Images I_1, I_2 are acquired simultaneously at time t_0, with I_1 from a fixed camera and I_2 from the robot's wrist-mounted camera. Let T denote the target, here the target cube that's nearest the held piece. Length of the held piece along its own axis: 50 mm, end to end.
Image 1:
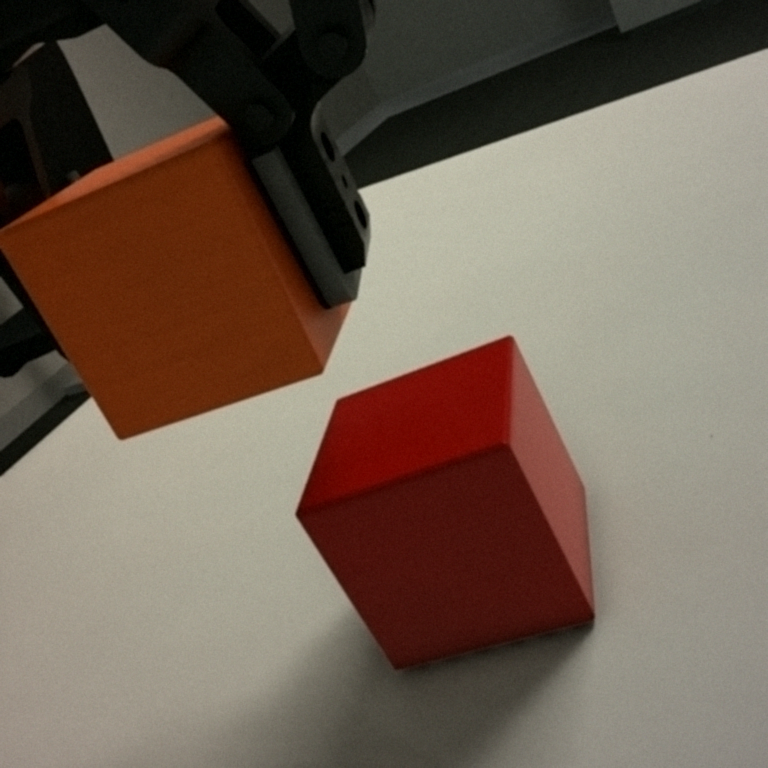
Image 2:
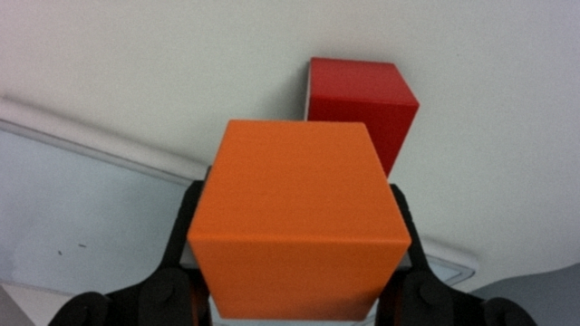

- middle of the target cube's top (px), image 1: [409, 417]
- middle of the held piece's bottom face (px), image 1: [248, 359]
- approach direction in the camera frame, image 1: [0.44, 0.81, 0.39]
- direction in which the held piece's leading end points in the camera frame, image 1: [0.39, 0.84, 0.38]
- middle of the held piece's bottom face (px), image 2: [294, 170]
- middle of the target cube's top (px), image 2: [353, 143]
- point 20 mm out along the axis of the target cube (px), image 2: [358, 170]
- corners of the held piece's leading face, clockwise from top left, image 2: [228, 117], [364, 121], [343, 208], [241, 206]
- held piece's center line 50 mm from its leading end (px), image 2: [295, 289]
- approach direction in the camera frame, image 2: [0.07, -0.67, 0.74]
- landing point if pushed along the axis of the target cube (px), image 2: [297, 134]
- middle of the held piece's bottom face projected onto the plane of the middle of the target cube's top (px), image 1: [303, 448]
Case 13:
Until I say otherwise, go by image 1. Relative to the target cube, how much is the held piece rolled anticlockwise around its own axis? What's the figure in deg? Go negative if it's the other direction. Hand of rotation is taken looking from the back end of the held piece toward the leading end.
+2
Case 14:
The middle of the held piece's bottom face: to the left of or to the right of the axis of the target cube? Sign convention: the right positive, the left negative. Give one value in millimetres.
-25.3
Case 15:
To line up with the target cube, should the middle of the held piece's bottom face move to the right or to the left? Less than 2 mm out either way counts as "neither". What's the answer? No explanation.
right
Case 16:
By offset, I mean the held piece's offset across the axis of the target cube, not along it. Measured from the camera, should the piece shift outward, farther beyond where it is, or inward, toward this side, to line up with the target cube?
Inward
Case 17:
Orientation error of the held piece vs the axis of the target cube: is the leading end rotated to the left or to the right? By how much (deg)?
left, 4°
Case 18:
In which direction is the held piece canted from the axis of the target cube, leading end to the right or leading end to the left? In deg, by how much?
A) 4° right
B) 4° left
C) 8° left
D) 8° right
B
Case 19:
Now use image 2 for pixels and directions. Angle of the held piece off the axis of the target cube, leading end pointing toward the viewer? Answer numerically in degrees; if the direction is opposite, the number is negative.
-1
